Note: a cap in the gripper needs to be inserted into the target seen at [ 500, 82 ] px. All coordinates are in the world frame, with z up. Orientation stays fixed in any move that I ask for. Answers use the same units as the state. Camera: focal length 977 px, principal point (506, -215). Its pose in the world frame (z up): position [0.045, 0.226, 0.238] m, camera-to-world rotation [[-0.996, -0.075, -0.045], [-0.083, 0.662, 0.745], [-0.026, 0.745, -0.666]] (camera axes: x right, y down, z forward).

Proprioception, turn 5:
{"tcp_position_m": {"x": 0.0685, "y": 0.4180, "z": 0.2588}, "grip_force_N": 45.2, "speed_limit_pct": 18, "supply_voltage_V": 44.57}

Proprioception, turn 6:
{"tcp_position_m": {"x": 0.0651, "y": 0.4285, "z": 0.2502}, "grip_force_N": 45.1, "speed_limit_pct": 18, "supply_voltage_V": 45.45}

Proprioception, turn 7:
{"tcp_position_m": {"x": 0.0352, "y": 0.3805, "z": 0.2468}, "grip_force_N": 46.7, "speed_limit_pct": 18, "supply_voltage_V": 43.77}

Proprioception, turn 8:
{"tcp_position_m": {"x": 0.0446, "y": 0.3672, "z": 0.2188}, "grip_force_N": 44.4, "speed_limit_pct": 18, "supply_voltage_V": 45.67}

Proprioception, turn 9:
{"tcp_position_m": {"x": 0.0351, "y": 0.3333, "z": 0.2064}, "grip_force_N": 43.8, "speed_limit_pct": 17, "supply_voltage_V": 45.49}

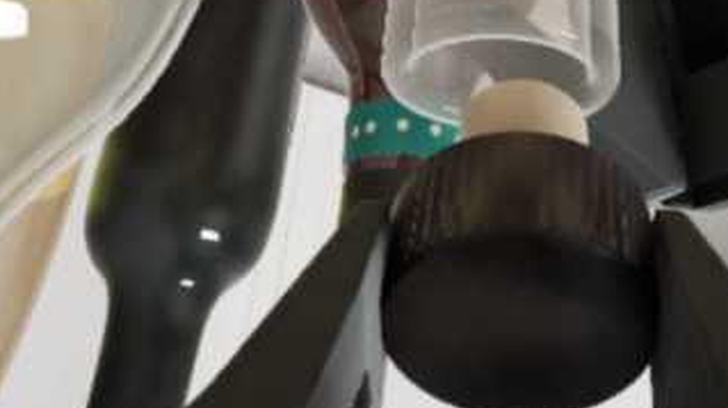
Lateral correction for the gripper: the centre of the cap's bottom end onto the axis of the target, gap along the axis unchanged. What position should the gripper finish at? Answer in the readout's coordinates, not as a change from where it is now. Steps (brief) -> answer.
Now at {"x": 0.0351, "y": 0.3333, "z": 0.2064}
Move by {"x": 0.0029, "y": 0.0004, "z": 0.0000}
x: 0.0351 + 0.0029 = 0.0380
y: 0.3333 + 0.0004 = 0.3337
z: 0.2064 + 0.0000 = 0.2064
Final answer: {"x": 0.0380, "y": 0.3337, "z": 0.2064}
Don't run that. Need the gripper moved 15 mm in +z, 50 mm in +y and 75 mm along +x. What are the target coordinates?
{"x": 0.1101, "y": 0.3833, "z": 0.2214}
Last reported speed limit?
17%
